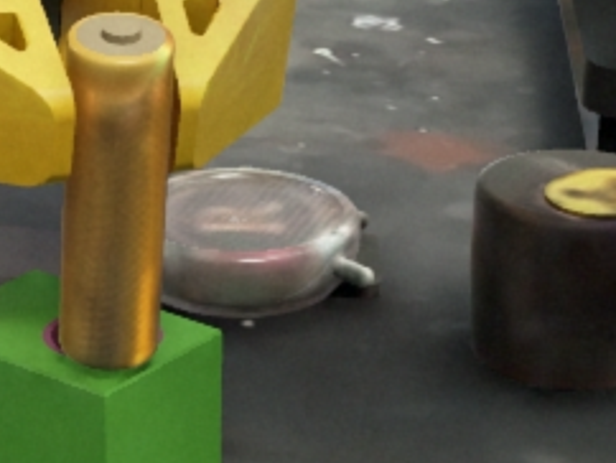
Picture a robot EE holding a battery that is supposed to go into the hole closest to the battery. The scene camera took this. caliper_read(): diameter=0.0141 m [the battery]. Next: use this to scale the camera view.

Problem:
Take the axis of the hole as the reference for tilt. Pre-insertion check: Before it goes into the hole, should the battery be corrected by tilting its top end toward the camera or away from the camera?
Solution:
Its top end should be tilted 9.7° away from the camera.

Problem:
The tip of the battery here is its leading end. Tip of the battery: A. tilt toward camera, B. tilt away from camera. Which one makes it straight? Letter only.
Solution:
A

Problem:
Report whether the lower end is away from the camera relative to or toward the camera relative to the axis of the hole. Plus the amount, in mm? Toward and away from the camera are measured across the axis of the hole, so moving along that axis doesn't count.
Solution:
8 mm toward
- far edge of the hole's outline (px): [102, 312]

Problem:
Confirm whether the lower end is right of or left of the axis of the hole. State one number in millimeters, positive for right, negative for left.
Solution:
1

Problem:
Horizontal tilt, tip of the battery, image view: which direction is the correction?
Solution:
Right

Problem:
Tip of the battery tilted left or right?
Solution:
Left
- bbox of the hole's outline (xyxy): [50, 312, 155, 356]
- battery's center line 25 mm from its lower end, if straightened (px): [106, 179]
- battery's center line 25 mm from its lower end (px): [114, 193]
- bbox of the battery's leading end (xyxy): [59, 316, 158, 373]
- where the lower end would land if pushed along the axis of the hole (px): [109, 357]
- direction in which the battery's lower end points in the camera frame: [-0.05, 0.80, 0.60]
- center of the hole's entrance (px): [102, 334]
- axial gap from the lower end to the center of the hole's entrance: 2 mm
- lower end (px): [108, 344]
